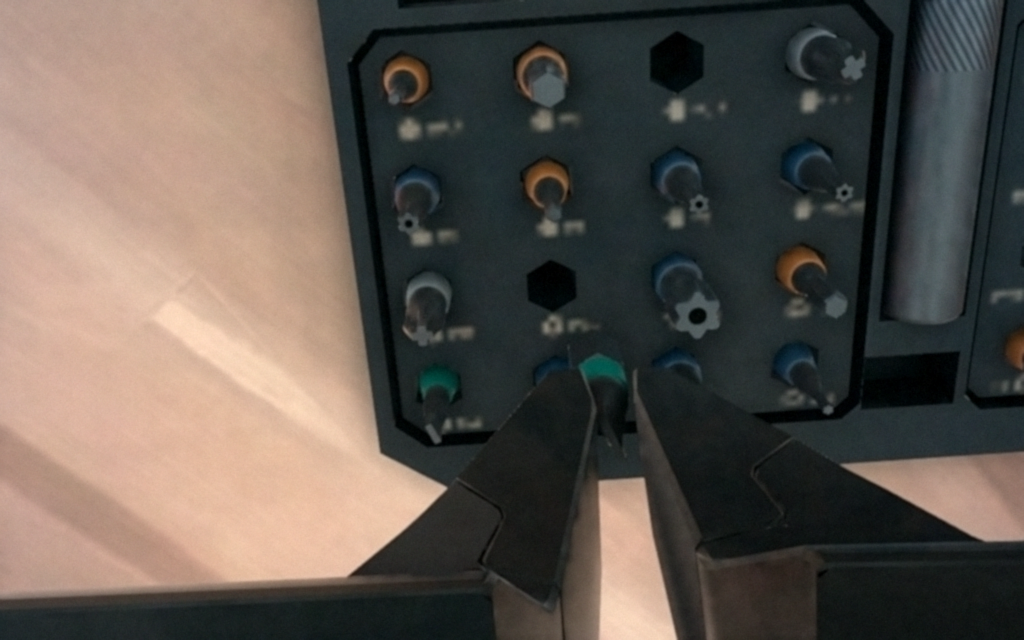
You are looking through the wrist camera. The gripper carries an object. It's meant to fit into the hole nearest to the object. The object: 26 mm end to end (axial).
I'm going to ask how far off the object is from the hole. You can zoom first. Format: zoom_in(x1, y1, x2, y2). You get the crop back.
zoom_in(390, 120, 750, 480)
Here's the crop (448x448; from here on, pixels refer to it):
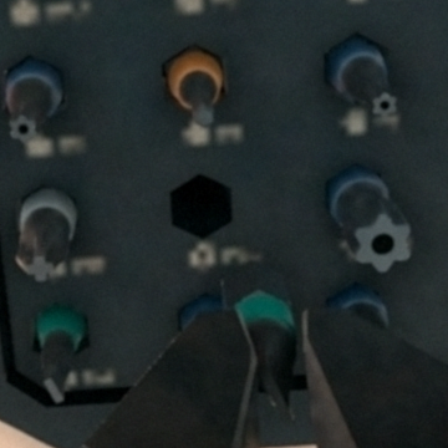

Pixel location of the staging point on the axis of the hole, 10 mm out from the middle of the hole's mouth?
(207, 239)

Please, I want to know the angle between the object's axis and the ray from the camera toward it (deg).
22

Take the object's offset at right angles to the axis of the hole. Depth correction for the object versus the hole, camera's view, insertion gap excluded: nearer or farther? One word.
nearer

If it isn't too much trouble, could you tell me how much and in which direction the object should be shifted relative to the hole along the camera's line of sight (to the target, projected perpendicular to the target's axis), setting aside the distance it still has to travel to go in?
5.4 mm toward the camera

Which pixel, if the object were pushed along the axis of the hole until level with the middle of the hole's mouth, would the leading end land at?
(240, 242)

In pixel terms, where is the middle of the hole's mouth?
(201, 206)

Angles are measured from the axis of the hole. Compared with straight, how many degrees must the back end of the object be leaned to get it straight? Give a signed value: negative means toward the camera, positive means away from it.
+4°

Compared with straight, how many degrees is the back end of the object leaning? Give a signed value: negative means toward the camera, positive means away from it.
-4°

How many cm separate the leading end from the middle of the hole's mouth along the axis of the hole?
1.34 cm

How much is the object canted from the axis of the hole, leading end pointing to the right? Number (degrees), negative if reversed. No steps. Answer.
0

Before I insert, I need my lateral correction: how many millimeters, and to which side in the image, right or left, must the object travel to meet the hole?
3.5 mm, left

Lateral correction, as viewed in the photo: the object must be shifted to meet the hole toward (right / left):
Left

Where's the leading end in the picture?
(251, 290)

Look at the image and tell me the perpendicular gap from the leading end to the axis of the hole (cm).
0.65
